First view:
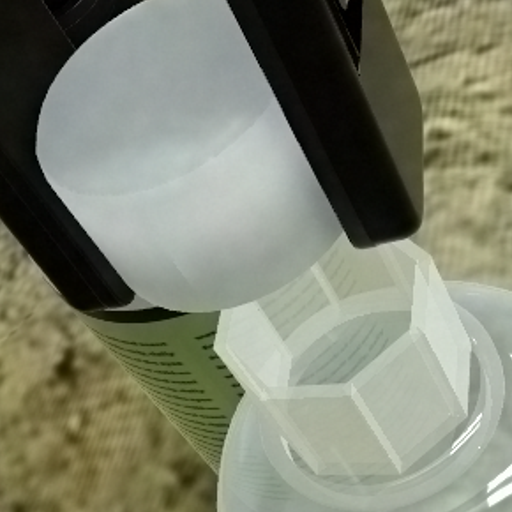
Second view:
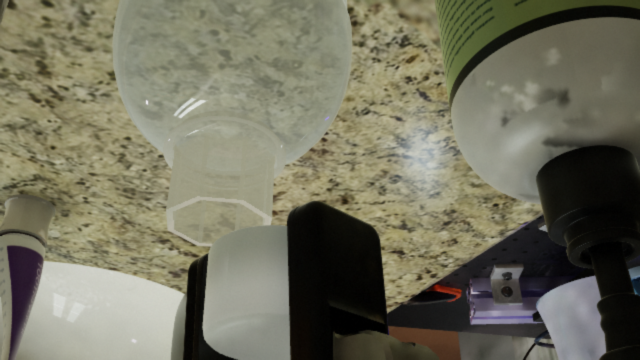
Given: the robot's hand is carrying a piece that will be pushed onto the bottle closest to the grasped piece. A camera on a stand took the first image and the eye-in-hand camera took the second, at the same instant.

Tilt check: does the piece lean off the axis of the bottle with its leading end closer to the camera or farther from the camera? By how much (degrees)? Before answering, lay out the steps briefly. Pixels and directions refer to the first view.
Leading end at (234, 200)
10 mm back along its center line: (194, 138)
If it were straight, that would be at (194, 137)
The difference has a component of 0.2 px closer to the camera
At about 6.16 px/mm, that's 0.2 / 6.16 = 0.0 mm
Its back end leans asin(0.0 / 10) = 0° that way
Answer: 0 degrees

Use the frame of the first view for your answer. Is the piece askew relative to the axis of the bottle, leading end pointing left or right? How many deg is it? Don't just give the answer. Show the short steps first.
Leading end at (234, 200)
10 mm back along its center line: (194, 138)
If it were straight, that would be at (194, 137)
The difference has a component of 0.8 px left
At about 10.02 px/mm, that's 0.8 / 10.02 = 0.1 mm
Its back end leans asin(0.1 / 10) = 1° that way, so its leading end points right
Answer: right, 1 degree

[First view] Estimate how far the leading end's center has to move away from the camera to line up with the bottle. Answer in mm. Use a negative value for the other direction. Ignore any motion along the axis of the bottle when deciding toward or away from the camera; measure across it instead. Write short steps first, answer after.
The first view: leading end at (234, 200), bottle at (319, 303)
The second view: leading end at (277, 257), bottle at (218, 224)
Let g be the gap along the axis, d the offset away from the first view's camera, and s the offset to the right in the first view
s ≈ -1.9 mm
In the first view it looks 13.9 mm out along the axis: 0.65 g + 0.76 d + 0.01 s = 13.9
In the second view it looks 13.0 mm across the axis (right is positive): 0.98 d - 0.2 s = 13.0
Solving: g = 6.4 mm, d = 12.9 mm
Answer: -12.9
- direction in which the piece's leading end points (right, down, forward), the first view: [0.47, 0.59, 0.66]
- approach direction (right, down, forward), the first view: [0.46, 0.60, 0.66]
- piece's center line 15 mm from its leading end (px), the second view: (274, 324)
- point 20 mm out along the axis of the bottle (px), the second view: (210, 312)
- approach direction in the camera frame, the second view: [0.00, -0.84, 0.54]
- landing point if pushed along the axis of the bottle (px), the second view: (278, 230)
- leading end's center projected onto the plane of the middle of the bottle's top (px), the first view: (257, 237)

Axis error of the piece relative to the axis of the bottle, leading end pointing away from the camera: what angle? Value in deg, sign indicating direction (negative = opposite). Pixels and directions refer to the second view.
0

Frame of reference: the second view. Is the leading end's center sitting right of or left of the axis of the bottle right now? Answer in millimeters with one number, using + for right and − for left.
13.0

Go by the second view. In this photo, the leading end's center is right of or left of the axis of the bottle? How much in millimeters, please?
right, 13.0 mm
